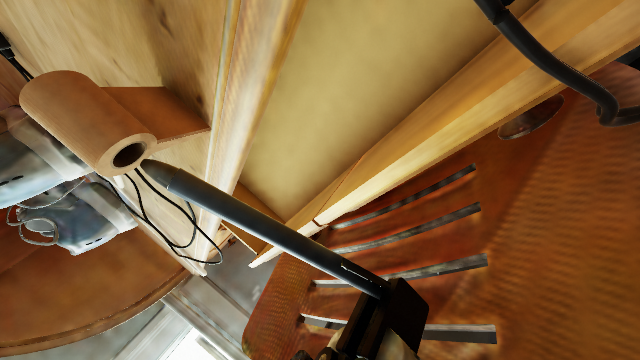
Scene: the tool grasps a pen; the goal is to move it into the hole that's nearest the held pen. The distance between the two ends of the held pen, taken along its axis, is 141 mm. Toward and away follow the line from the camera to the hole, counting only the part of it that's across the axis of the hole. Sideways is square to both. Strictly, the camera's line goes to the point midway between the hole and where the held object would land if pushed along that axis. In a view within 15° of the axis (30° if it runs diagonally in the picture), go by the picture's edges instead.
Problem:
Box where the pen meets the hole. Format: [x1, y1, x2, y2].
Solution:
[90, 120, 250, 280]
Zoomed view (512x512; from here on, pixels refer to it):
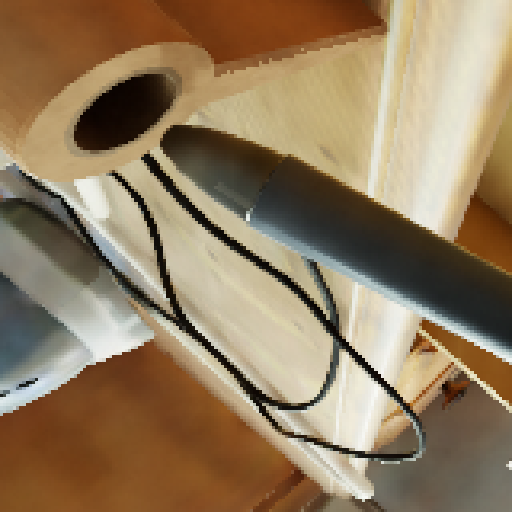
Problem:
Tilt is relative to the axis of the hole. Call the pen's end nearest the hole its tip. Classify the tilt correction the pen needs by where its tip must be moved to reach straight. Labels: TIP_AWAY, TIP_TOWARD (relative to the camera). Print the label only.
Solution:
TIP_AWAY
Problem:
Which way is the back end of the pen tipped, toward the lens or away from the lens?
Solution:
Away from the lens
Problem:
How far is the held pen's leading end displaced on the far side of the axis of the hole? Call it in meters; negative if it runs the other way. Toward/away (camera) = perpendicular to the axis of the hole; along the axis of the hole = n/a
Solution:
0.0039
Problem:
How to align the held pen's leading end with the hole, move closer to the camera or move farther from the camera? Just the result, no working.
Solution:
Closer
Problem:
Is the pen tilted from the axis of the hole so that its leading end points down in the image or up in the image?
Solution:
Down
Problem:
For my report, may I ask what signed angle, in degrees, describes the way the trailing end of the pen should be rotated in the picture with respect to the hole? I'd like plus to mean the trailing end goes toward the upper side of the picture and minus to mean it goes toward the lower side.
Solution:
-14°
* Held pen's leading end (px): [165, 133]
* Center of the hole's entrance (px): [127, 112]
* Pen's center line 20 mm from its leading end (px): [330, 221]
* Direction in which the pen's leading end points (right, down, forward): [-0.81, -0.52, -0.26]
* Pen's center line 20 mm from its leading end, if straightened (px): [299, 249]
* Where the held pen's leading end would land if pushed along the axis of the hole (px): [149, 119]
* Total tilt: 15 deg
